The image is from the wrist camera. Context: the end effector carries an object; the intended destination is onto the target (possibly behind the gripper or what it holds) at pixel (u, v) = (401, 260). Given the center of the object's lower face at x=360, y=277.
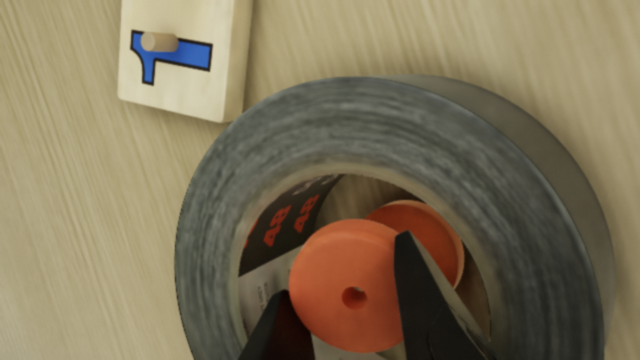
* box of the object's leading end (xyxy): [298, 217, 426, 334]
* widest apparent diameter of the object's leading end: 132 px
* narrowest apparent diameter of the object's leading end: 114 px
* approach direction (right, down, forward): [0.47, -0.16, 0.87]
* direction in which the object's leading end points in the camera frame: [0.25, -0.33, 0.91]
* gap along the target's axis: 32.5 mm
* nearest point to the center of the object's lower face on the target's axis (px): x=360, y=292
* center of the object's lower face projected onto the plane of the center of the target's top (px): x=401, y=248
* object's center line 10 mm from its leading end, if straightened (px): x=345, y=289
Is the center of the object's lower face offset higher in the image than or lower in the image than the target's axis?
higher
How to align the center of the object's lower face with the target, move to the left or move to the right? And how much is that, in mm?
0.1 mm left
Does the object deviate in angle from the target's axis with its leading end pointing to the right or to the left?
left
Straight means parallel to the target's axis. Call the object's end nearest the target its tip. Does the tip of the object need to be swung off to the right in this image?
Yes.
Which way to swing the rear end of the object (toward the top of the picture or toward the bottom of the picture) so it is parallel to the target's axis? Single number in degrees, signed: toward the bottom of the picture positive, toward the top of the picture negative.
-9.2
